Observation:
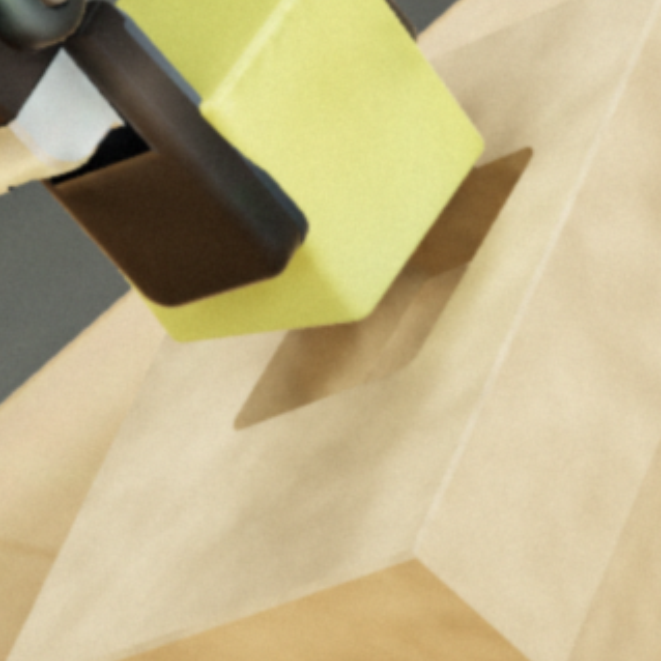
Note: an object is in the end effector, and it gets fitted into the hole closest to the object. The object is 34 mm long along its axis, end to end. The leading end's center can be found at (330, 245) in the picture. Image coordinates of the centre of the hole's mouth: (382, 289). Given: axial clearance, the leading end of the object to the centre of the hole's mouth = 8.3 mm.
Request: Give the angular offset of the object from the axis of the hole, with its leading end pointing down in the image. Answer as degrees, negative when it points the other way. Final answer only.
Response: 10
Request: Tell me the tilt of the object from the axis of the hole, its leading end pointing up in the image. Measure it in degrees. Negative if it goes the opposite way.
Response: -10
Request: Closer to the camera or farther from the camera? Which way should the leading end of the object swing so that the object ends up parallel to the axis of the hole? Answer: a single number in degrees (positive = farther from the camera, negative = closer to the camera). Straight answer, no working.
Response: -9
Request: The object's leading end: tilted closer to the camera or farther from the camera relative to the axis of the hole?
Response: Farther
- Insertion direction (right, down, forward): [0.70, 0.62, 0.35]
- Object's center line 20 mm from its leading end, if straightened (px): (209, 132)
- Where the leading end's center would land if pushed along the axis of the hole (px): (380, 290)
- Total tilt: 13°
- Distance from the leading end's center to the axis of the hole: 0.2 mm
